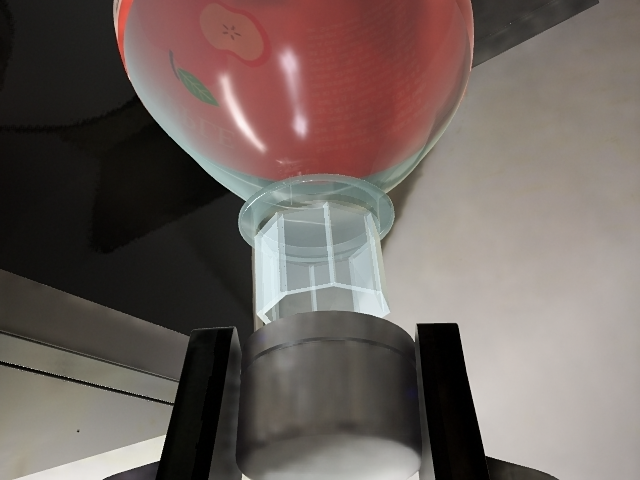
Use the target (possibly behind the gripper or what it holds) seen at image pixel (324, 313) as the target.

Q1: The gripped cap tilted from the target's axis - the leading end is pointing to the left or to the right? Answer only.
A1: Right

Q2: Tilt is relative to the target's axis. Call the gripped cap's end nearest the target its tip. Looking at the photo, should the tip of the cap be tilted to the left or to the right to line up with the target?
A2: To the left.

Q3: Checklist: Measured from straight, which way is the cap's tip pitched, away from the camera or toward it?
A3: The tip is pitched 8.6° away from the camera.

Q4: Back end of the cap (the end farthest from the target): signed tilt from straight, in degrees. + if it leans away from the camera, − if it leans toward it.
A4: -8.6°

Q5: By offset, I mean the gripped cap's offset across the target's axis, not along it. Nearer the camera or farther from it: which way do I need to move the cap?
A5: Farther from it.

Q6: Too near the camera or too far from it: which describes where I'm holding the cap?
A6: Too near the camera.
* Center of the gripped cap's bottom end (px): (329, 355)
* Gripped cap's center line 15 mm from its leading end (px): (330, 437)
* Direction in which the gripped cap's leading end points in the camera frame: [-0.01, -0.78, 0.63]
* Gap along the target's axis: 10 mm
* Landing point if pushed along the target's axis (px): (325, 306)
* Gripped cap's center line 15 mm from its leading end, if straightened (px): (336, 441)
